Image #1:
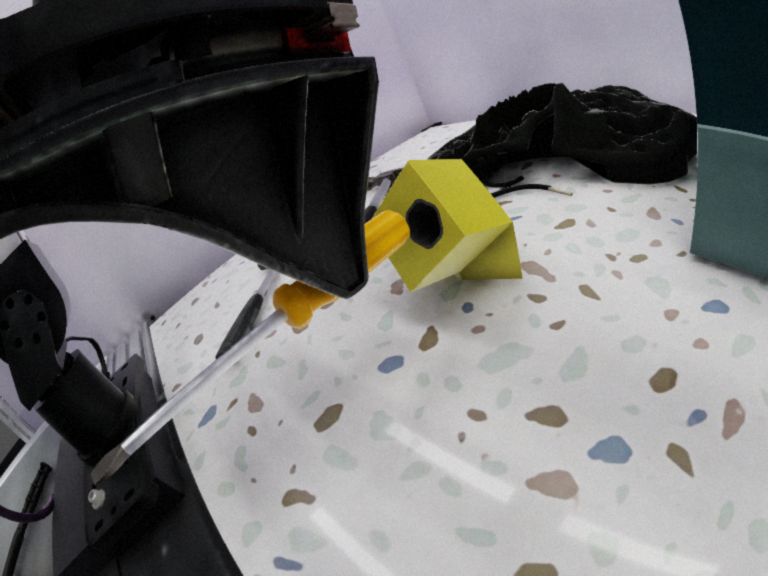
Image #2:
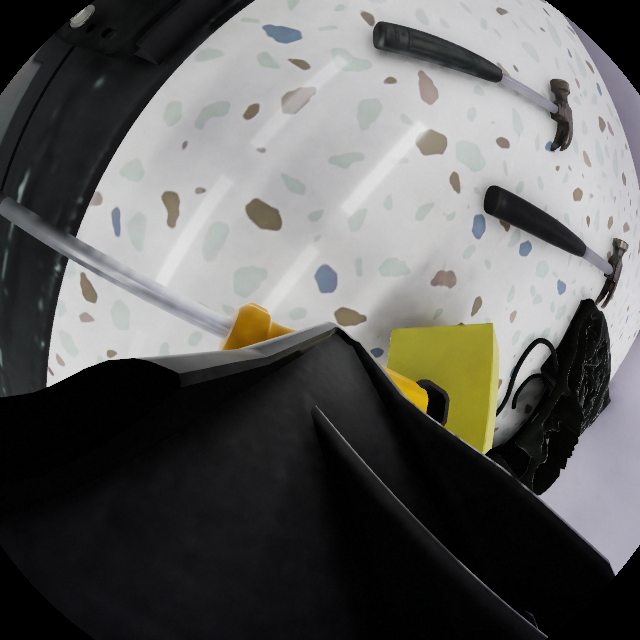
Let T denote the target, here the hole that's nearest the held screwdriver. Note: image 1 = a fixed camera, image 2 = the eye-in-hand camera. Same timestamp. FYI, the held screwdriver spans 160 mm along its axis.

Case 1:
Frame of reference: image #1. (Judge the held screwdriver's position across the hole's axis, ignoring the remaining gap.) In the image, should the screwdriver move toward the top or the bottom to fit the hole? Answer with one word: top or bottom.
bottom
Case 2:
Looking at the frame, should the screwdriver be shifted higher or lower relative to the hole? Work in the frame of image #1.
Lower
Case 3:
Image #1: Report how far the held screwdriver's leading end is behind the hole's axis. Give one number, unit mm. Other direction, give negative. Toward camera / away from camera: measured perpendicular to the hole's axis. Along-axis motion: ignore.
0.5
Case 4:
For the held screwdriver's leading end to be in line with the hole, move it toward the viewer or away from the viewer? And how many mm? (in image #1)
toward, 0.5 mm
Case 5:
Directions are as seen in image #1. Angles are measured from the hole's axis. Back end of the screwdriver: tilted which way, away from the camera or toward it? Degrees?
Toward the camera, 3°
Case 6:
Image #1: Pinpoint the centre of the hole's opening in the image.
(423, 223)
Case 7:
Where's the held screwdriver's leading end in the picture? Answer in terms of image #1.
(396, 225)
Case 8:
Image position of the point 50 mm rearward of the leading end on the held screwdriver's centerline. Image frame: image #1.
(318, 285)
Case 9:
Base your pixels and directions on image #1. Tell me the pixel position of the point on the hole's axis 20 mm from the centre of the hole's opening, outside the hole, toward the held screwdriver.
(394, 230)
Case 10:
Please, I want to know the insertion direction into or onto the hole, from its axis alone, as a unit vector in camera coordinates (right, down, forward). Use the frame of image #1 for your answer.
[0.75, -0.28, 0.59]
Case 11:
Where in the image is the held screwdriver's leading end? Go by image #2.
(410, 406)
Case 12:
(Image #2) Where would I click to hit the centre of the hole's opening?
(421, 408)
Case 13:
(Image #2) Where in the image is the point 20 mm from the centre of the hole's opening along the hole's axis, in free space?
(403, 404)
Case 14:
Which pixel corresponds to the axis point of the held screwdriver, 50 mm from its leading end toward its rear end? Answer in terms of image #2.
(292, 358)
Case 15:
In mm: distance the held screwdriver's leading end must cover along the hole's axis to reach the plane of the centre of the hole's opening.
17.7 mm
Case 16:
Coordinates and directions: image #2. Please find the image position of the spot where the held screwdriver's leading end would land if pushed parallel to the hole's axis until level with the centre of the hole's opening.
(425, 410)
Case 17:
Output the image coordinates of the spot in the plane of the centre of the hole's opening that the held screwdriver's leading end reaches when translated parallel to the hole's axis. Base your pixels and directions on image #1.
(422, 220)
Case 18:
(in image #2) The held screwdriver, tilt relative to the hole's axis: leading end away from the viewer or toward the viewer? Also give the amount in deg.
toward, 18°
